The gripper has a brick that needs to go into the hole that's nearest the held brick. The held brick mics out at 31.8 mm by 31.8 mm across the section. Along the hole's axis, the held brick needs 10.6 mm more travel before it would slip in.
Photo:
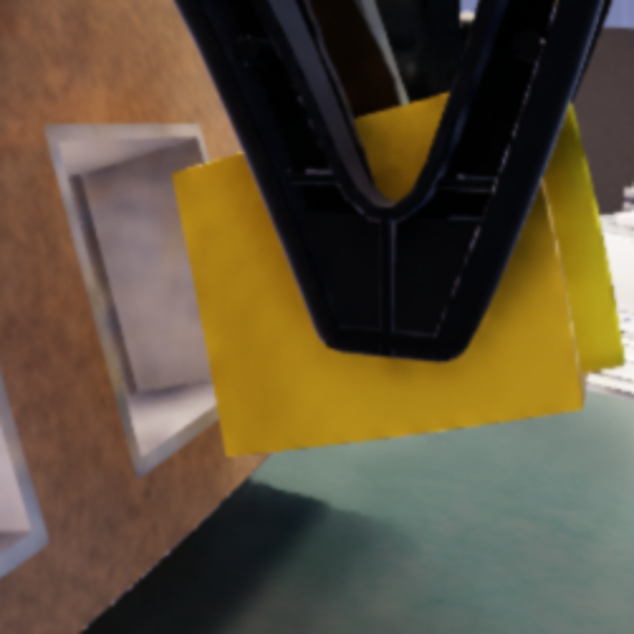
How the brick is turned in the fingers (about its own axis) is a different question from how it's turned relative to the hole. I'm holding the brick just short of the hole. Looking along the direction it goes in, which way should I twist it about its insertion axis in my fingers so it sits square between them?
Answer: Counterclockwise
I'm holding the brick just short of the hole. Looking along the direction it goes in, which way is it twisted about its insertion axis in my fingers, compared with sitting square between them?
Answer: Clockwise
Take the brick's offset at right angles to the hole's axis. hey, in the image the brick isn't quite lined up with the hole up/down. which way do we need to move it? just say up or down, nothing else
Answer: up
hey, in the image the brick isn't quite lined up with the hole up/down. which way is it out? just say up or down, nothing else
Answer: down
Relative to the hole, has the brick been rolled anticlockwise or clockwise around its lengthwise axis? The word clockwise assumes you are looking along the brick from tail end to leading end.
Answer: clockwise
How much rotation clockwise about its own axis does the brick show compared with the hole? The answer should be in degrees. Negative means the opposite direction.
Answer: +8
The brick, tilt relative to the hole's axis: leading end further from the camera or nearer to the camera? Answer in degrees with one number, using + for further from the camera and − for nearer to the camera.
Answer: +1
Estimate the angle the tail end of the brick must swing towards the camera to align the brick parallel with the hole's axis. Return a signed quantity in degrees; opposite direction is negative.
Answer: -1
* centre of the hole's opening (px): (174, 275)
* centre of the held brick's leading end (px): (257, 305)
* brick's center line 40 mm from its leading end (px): (576, 237)
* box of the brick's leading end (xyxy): [169, 173, 322, 457]
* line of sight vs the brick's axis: 66°
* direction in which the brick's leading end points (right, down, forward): [-0.80, 0.18, 0.57]
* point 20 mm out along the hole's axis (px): (315, 242)
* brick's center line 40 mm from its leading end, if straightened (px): (576, 239)
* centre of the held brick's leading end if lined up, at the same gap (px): (246, 258)
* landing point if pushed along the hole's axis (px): (184, 320)
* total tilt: 1°
